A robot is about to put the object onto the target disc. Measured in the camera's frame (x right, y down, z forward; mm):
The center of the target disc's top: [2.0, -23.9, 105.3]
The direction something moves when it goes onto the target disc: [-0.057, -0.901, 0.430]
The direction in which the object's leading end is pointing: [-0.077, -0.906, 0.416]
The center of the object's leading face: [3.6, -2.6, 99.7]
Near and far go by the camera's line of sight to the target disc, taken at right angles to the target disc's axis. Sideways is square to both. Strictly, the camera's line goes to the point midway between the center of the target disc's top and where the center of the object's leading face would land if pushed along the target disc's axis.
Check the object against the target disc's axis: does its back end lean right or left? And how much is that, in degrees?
right, 1°

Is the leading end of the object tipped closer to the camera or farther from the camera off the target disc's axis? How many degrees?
closer, 1°

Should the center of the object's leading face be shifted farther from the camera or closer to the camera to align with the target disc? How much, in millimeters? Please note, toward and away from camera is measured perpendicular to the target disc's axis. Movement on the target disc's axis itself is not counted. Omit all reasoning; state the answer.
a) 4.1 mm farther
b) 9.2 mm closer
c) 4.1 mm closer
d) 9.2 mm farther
c

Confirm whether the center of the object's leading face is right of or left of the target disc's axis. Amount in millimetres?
right, 0.1 mm
